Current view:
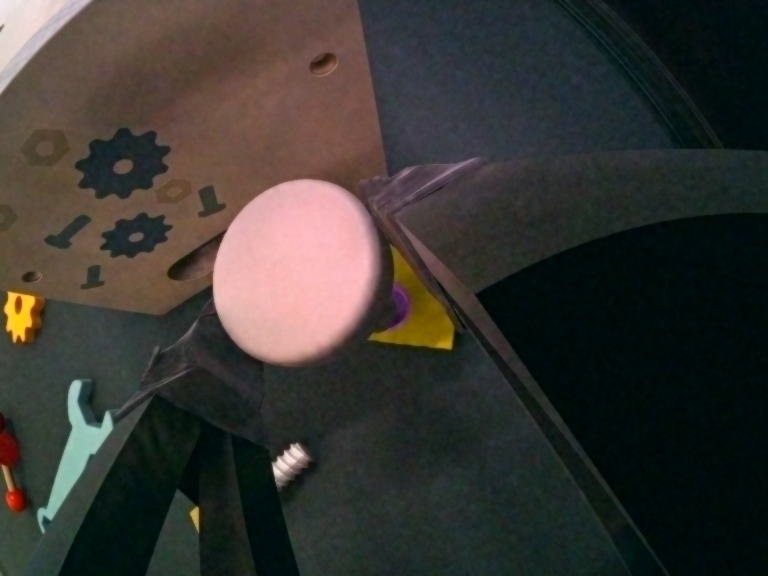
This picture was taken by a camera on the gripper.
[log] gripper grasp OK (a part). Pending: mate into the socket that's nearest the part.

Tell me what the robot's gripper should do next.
Tilt the part's tail end 11 degrees right and 4 degrees down in the image, pivoting on its bottom. Move the part 0.0018 m right and 0.0030 m up in the image. Then slide it straight in.
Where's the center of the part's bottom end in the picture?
x=375, y=311
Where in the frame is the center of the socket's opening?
x=384, y=305
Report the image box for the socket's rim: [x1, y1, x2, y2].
[361, 283, 407, 328]
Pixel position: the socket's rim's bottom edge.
x=384, y=328
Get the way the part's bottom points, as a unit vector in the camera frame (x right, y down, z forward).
[0.26, 0.20, 0.94]
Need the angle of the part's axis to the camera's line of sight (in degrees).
18
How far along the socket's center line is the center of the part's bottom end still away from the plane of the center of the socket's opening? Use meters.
Unclear when looking along the axis: about 0.0060 to 0.0190 m. A look from the side would help.
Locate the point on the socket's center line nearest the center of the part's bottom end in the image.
x=381, y=301
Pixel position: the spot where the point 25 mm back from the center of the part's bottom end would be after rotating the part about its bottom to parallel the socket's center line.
x=365, y=303
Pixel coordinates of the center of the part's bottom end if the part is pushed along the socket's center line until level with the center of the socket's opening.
x=379, y=314
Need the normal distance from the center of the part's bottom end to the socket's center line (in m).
0.0035
